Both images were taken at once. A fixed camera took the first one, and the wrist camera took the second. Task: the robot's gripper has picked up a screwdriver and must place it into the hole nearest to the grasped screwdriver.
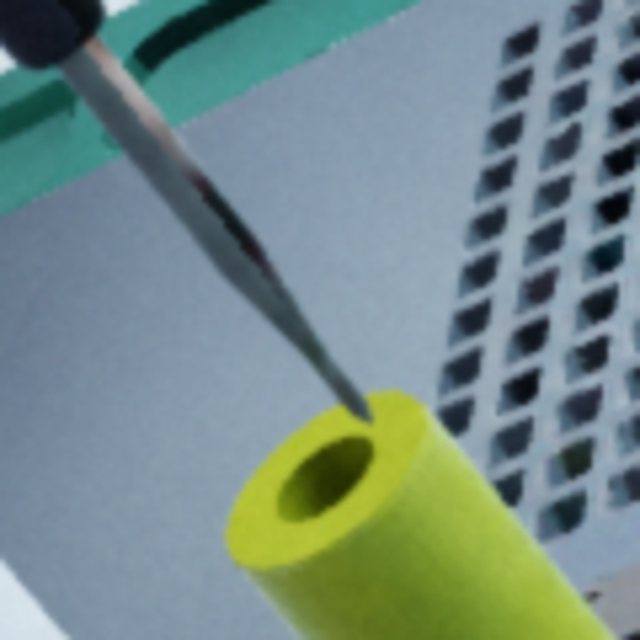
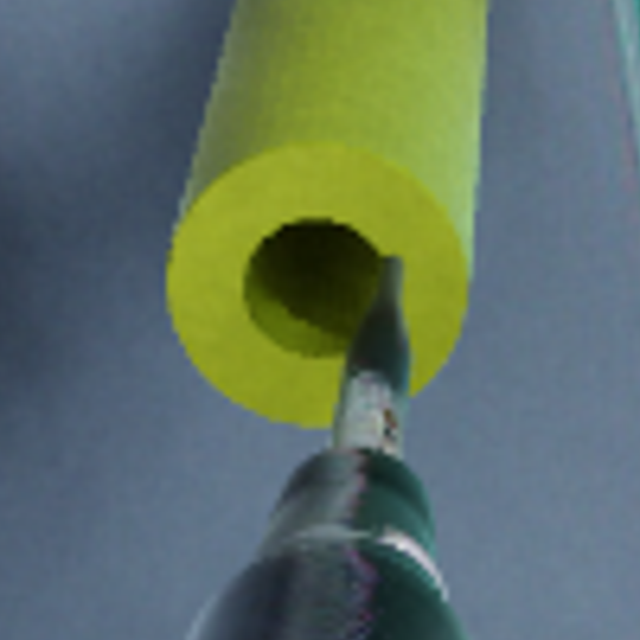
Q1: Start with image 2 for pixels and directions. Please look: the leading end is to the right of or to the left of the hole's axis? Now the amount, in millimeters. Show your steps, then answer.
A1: Leading end at (393, 259), hole at (316, 288)
Gap along the axis ≈ 1.5 mm
Pushed straight in, it lands at (394, 249)
Its miss has a component of 71.4 px to the right
Scale that way ≈ 18.63 px/mm
Offset = 71.4 / 18.63 = 3.8 mm
Answer: 3.8 mm right

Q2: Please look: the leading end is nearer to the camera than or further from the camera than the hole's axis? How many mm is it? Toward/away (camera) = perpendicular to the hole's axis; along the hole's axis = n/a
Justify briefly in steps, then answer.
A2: Image 2: leading end at (393, 259), hole at (316, 288)
Image 1: leading end at (370, 422), hole at (324, 478)
Let g be the gap along the axis, d the offset away from image 2's camera, and s the offset to the right in image 2
s ≈ 3.8 mm
In image 2 it looks -2.2 mm out along the axis: 0.37 g + 0.93 d - 0.02 s = -2.2
In image 1 it looks 0.9 mm out along the axis: 0.89 g - 0.31 d - 0.34 s = 0.9
Solving: g = 1.5 mm, d = -2.9 mm
Answer: 2.9 mm nearer

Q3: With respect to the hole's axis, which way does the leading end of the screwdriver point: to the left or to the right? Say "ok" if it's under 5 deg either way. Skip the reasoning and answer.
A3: ok

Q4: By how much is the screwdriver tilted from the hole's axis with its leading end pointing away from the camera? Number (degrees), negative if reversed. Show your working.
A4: If it were straight, the screwdriver would be seen about 21° from end-on
It's seen about 19° from end-on
Its rear end leans 21 - 19 = 2° nearer to the camera, so its leading end points further from the camera
Answer: +2
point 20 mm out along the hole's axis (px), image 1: (149, 267)
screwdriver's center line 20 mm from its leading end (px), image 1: (197, 202)
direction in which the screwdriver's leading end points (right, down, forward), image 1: [0.57, 0.69, 0.44]
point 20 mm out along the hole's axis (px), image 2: (291, 439)
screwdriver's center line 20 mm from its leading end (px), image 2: (373, 394)
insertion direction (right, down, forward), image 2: [0.04, -0.25, 0.97]
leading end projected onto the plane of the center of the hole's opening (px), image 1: (383, 438)
